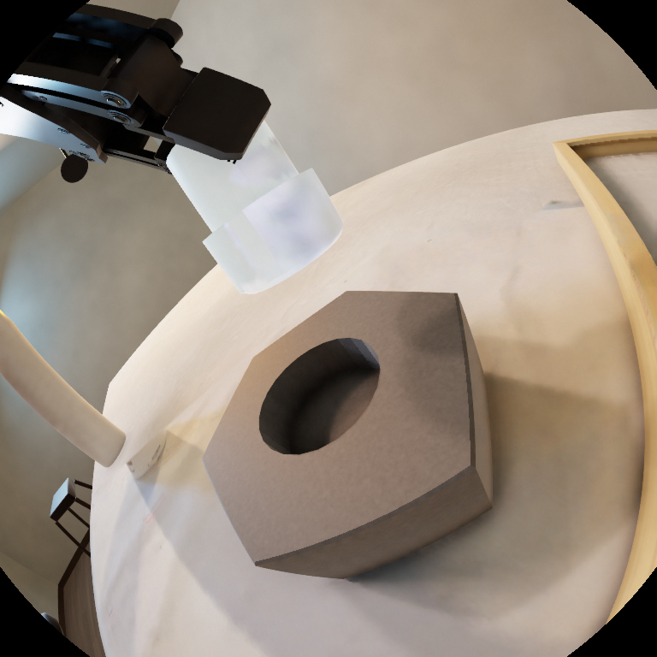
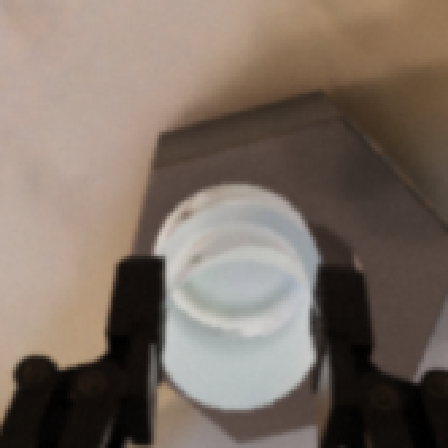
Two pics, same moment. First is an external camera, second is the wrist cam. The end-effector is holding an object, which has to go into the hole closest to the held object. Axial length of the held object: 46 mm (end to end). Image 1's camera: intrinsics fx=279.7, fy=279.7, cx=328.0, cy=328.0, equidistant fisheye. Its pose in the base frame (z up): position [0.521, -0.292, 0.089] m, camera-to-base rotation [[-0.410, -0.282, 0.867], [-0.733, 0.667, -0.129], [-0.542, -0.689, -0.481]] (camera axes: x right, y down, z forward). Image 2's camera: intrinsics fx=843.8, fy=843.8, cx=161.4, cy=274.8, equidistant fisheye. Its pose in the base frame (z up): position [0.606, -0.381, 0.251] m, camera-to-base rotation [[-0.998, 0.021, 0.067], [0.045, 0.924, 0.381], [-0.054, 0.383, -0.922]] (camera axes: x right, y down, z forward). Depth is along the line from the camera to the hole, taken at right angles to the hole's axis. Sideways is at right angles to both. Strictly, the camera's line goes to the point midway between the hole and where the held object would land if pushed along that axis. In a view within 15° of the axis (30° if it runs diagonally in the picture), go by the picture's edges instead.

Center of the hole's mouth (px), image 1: (313, 390)
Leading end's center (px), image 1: (292, 259)
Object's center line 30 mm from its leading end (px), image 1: (236, 177)
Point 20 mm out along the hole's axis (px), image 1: (269, 345)
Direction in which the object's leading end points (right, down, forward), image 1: [0.51, 0.73, 0.47]
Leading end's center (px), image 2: (233, 261)
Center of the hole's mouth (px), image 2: (287, 294)
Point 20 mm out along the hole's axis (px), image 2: (294, 326)
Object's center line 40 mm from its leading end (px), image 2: (236, 329)
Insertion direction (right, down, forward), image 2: [0.05, -0.38, 0.92]
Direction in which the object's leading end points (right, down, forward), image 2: [0.06, -0.33, 0.94]
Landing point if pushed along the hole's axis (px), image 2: (230, 220)
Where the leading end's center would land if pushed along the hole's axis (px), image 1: (343, 326)
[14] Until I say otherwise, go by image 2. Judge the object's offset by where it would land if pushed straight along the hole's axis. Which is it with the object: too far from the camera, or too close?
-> Too close to the camera, 23.6 mm.
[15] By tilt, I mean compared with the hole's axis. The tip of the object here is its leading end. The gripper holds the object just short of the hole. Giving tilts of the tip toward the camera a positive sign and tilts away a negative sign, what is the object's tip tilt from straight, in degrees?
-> -3°
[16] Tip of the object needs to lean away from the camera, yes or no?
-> No
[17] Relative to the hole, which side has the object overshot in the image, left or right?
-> Left
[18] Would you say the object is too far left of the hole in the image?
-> Yes
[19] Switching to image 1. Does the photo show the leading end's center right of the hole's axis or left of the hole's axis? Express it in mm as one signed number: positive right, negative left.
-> 20.4
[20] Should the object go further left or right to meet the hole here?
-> left
